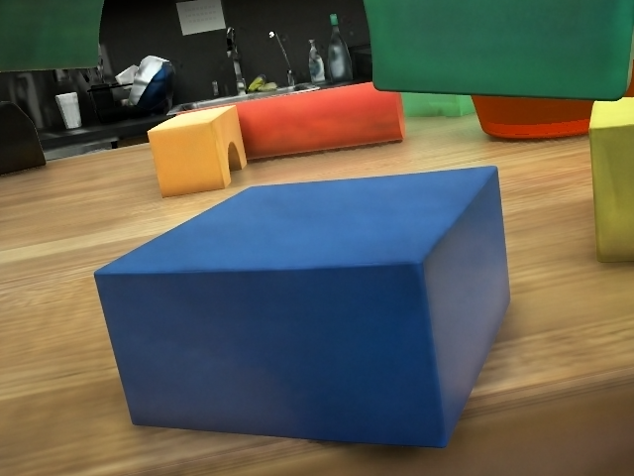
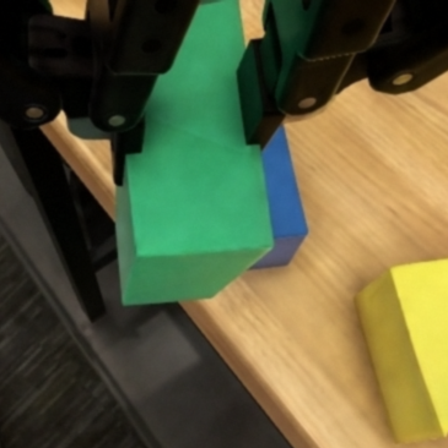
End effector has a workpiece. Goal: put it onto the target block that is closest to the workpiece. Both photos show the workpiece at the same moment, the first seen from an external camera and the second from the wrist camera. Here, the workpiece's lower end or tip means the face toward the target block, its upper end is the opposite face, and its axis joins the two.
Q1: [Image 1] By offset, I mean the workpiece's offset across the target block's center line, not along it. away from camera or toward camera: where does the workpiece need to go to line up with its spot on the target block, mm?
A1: away from camera, 26 mm
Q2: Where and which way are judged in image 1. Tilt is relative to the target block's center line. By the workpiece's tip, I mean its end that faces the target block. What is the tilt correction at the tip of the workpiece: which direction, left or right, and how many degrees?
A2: Right, 10°
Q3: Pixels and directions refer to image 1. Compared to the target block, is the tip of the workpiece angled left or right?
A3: Left.
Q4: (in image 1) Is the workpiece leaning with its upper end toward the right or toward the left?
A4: Its upper end is leaning toward the right.
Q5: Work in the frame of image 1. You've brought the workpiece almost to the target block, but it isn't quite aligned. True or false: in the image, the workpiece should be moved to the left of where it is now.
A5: False
